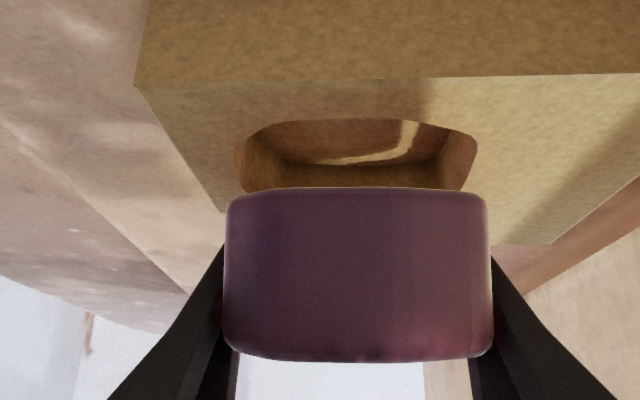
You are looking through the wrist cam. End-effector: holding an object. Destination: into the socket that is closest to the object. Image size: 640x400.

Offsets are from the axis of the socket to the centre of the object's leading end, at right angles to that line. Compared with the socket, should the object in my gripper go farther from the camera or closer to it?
It should go farther from the camera.
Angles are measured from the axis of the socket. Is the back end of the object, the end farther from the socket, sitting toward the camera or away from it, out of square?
Away from it
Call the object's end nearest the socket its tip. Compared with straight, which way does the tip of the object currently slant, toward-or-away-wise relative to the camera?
Toward the camera
